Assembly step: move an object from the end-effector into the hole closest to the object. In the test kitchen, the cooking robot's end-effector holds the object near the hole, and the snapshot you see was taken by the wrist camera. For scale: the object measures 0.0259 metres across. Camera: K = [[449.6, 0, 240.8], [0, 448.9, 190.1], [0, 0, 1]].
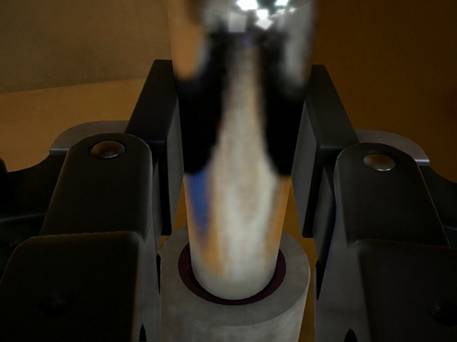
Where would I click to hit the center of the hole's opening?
(232, 262)

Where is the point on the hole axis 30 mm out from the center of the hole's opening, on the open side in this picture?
(235, 188)

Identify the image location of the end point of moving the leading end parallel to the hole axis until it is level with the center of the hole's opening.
(233, 273)

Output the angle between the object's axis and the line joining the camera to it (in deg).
31°

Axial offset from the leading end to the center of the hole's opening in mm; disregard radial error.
4.2 mm

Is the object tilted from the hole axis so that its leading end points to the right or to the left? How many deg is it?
0°

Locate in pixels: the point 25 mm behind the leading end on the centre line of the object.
(235, 215)

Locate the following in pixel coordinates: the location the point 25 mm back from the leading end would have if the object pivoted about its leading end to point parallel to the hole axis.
(236, 200)

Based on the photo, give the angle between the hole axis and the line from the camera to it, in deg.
45°

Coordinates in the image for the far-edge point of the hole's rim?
(233, 232)

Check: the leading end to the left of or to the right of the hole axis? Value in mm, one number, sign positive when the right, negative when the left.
+0.4

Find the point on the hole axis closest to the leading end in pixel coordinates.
(232, 253)

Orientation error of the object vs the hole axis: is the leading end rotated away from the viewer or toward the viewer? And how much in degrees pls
away, 14°

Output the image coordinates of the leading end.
(233, 263)

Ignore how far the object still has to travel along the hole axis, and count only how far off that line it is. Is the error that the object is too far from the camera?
No

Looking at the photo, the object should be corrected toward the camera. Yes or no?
No

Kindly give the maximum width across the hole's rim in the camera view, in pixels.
93 px

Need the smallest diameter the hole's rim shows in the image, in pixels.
67 px

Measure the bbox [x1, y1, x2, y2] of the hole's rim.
[186, 232, 278, 298]

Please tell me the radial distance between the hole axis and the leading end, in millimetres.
4.6 mm
